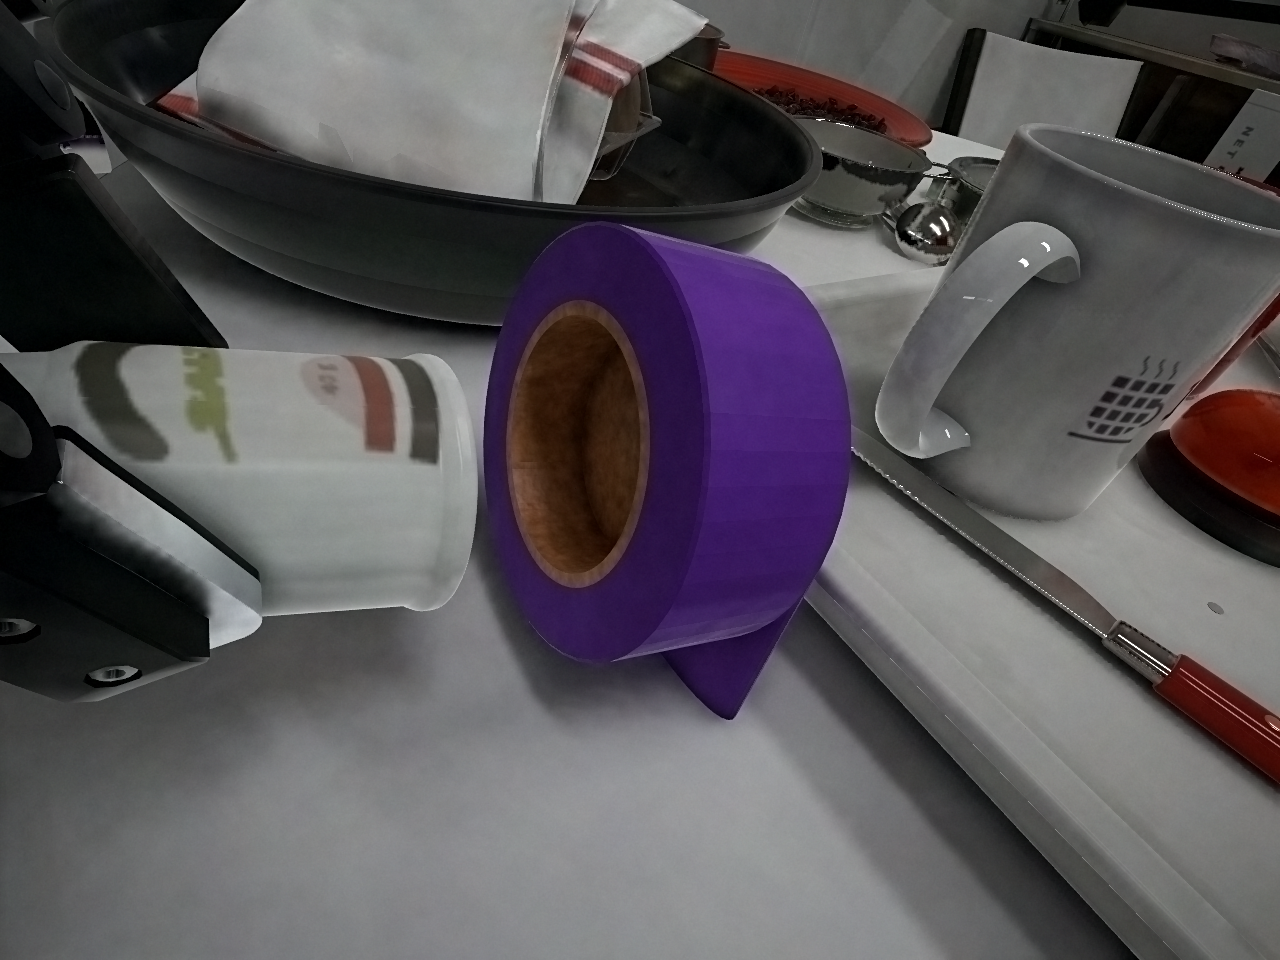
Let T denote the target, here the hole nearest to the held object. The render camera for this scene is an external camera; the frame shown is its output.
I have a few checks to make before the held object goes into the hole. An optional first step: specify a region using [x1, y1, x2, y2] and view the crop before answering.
[70, 90, 780, 800]
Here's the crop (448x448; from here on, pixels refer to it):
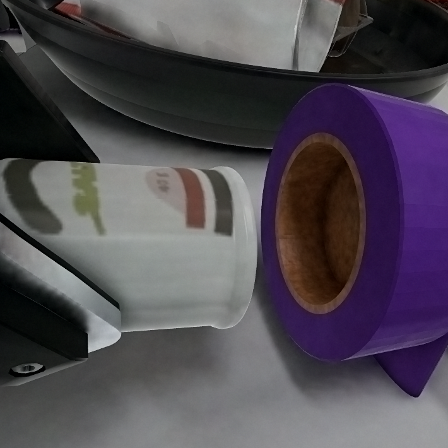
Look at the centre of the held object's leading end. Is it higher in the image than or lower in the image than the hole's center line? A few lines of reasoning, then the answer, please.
Leading end at (226, 247), hole at (312, 224)
Gap along the axis ≈ 23.4 mm
Pushed straight in, it lands at (301, 246)
Its miss has a component of 22.3 px toward the bottom of the picture
Scale that way ≈ 3.27 px/mm
Offset = 22.3 / 3.27 = 6.8 mm
Final answer: lower
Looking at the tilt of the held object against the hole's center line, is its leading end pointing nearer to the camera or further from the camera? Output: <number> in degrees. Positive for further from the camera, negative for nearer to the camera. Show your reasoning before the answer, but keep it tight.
If it were straight, the held object would be seen about 72° from end-on
It's seen about 71° from end-on
Its rear end leans 72 - 71 = 1° nearer to the camera, so its leading end points further from the camera
Final answer: +1
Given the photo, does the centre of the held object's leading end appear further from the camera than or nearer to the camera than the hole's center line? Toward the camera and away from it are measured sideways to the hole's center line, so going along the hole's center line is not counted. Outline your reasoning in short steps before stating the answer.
Leading end at (226, 247), hole at (312, 224)
Gap along the axis ≈ 23.4 mm
Pushed straight in, it lands at (301, 246)
Its miss has a component of 11.7 px further from the camera
Scale that way ≈ 1.57 px/mm
Offset = 11.7 / 1.57 = 7.5 mm
Final answer: further
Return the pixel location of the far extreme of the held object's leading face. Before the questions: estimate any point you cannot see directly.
(202, 245)
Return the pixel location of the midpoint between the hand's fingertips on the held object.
(79, 258)
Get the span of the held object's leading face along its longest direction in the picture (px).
160 px
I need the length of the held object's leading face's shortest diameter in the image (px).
56 px
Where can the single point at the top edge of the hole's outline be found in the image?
(312, 142)
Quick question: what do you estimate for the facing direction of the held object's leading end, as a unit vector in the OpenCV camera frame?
[0.80, -0.01, 0.60]
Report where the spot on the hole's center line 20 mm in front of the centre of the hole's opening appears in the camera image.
(248, 222)
